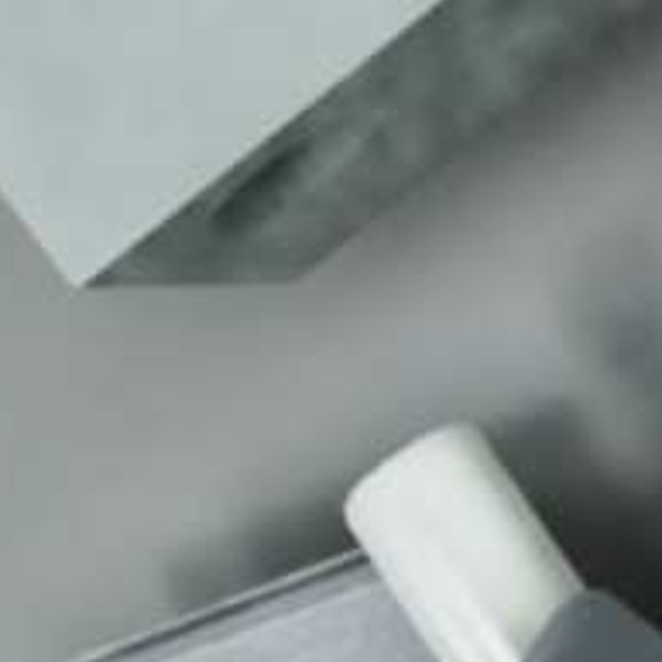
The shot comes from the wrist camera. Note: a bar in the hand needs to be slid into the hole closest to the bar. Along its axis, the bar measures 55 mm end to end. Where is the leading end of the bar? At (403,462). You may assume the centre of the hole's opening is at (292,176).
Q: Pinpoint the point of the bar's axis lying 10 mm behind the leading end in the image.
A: (483,577)
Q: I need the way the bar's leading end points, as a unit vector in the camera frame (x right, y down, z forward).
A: [-0.58, -0.80, 0.11]
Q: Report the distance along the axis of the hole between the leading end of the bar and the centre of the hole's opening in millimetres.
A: 21.1 mm
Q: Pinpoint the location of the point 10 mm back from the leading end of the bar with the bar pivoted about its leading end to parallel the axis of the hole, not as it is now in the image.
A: (487,575)
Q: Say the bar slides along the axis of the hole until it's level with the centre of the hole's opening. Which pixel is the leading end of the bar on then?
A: (224,223)
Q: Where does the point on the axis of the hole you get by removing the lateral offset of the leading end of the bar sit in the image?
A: (470,414)
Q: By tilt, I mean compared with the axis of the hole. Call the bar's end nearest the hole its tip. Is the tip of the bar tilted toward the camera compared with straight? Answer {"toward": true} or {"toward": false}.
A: {"toward": false}
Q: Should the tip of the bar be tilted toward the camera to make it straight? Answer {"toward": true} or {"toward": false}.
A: {"toward": true}
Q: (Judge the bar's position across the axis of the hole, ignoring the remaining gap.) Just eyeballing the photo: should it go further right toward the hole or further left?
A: It should go further right.
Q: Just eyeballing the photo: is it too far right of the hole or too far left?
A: It's too far left.
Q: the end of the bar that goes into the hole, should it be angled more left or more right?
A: left
